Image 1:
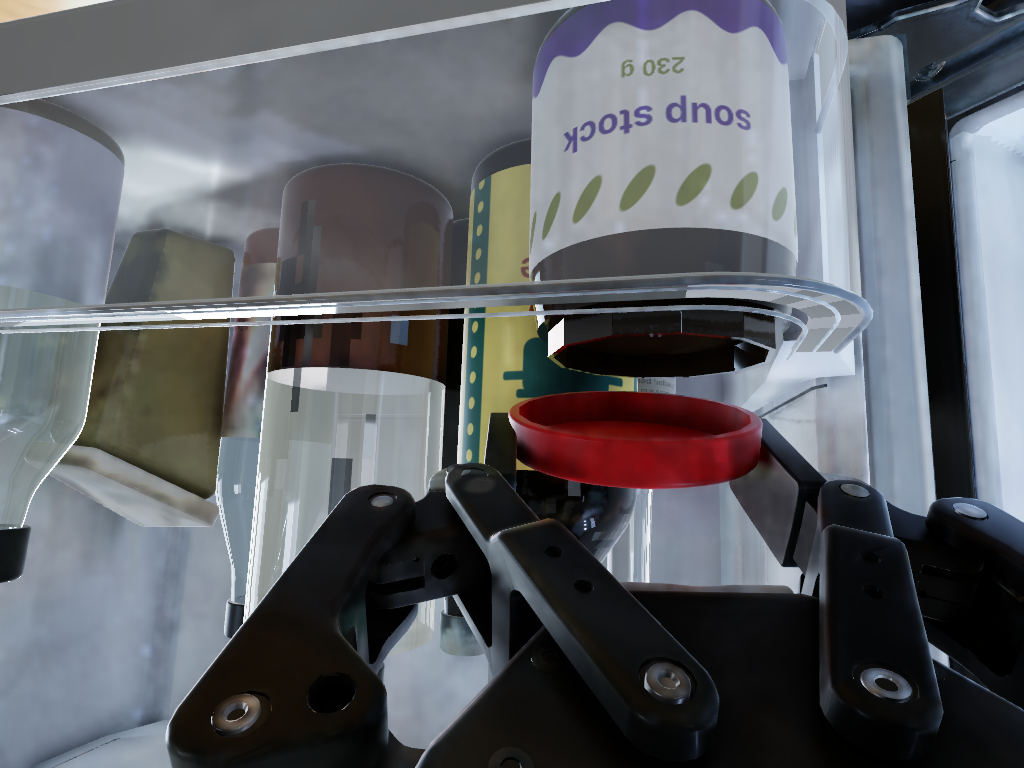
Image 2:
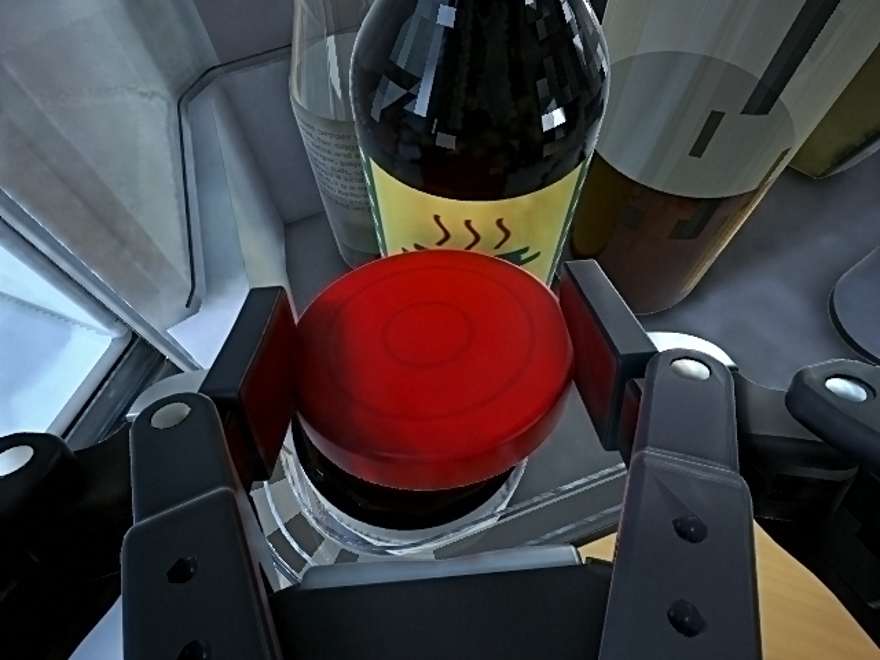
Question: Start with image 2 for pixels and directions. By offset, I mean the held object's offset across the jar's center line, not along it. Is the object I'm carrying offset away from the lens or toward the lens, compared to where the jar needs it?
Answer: It's offset away from the lens.

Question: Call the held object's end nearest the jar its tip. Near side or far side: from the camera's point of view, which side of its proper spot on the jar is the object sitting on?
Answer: Far side

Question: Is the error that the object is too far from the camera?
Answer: Yes

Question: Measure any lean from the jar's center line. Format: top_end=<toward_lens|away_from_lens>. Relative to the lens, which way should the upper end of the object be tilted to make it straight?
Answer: top_end=toward_lens

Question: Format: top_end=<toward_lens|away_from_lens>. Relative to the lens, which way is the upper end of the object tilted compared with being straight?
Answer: top_end=away_from_lens

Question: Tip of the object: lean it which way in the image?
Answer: Left

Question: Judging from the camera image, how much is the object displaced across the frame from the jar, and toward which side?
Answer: 7 mm toward the right

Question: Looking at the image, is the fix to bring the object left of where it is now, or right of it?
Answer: The fix is to bring it left.

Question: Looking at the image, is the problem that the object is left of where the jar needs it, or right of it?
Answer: It's right of it.
